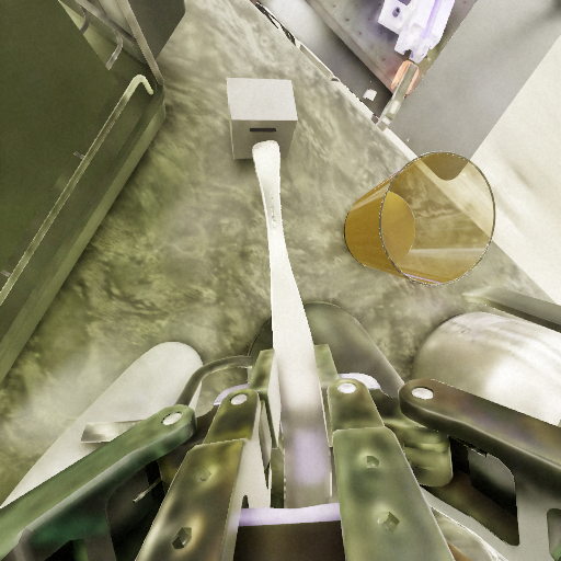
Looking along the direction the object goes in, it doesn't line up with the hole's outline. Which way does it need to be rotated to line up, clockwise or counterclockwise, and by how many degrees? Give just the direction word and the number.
clockwise 13.8
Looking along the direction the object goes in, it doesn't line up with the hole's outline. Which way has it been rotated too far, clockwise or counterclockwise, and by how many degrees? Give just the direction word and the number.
counterclockwise 13.8
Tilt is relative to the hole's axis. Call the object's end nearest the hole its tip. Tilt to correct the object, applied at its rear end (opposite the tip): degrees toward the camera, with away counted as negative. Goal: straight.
-20.1°
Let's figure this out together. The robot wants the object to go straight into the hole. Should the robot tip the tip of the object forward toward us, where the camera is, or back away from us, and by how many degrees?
Forward toward us, 20.1 degrees.
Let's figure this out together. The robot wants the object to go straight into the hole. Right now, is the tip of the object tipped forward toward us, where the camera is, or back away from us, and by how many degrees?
Back away from us, 20.1 degrees.
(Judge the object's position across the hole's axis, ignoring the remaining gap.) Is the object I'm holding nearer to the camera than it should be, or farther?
It's nearer than it should be.
